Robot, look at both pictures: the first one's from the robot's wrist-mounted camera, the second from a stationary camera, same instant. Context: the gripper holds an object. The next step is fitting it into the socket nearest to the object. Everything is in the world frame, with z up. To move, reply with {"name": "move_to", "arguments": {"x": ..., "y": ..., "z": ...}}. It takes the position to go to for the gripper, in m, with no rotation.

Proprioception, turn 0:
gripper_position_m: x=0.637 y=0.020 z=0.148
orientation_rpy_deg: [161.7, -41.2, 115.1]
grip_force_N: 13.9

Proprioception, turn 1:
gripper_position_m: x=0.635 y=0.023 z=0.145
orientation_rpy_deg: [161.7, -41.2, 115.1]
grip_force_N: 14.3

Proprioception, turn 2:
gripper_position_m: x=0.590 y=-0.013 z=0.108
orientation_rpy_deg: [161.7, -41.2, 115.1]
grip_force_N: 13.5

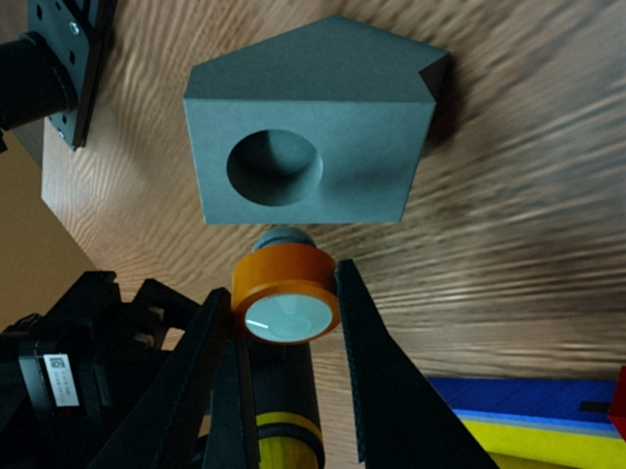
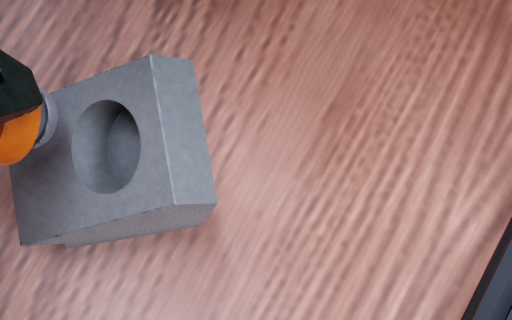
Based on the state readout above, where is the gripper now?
x=0.590 y=-0.013 z=0.108
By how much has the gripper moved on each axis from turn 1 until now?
x=-0.045 y=-0.036 z=-0.037
